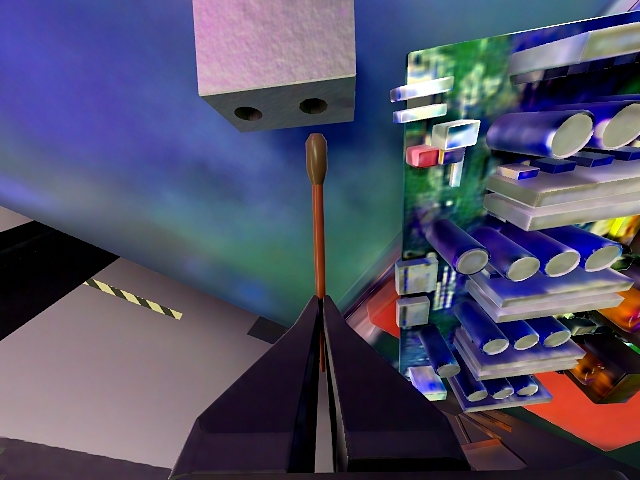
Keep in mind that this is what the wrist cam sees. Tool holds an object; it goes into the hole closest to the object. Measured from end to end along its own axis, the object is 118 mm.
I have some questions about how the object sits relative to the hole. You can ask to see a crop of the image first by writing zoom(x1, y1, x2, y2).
zoom(230, 80, 390, 240)
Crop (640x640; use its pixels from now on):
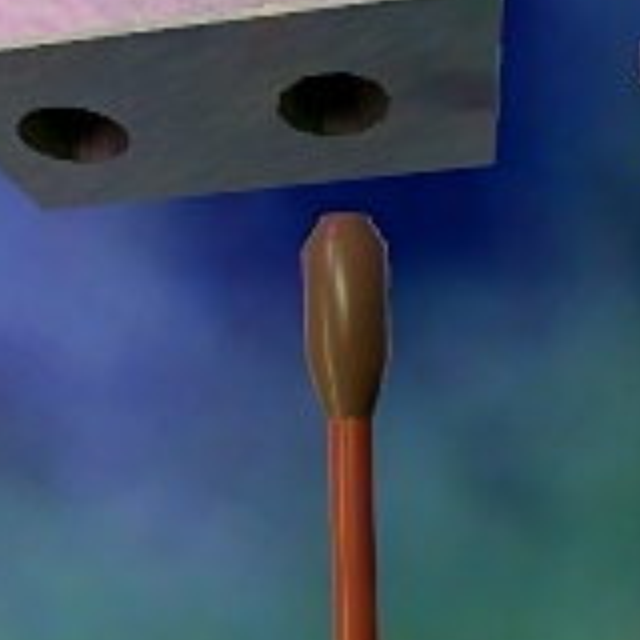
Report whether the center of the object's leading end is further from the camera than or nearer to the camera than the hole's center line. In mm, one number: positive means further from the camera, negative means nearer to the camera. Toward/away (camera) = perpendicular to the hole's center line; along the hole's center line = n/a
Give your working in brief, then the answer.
Leading end at (344,217), hole at (333,106)
Gap along the axis ≈ 12.4 mm
Pushed straight in, it lands at (338,93)
Its miss has a component of 12.8 px nearer to the camera
Scale that way ≈ 5.41 px/mm
Offset = 12.8 / 5.41 = 2.4 mm
So: -2.4
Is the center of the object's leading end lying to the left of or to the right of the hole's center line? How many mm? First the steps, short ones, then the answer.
Leading end at (344,217), hole at (333,106)
Gap along the axis ≈ 12.4 mm
Pushed straight in, it lands at (338,93)
Its miss has a component of 5.6 px to the right
Scale that way ≈ 9.66 px/mm
Offset = 5.6 / 9.66 = 0.6 mm
So: Right, 0.6 mm
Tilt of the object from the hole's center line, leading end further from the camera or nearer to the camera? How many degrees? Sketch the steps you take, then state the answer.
If it were straight, the object would be seen about 67° from end-on
It's seen about 79° from end-on
Its rear end leans 79 - 67 = 12° further from the camera, so its leading end points nearer to the camera
So: Nearer, 12 degrees
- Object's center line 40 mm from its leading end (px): (355,598)
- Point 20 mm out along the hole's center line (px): (341,300)
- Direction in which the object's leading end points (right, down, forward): [-0.03, -0.97, -0.25]
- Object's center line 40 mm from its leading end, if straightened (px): (359,606)
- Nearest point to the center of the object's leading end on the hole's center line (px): (338,227)
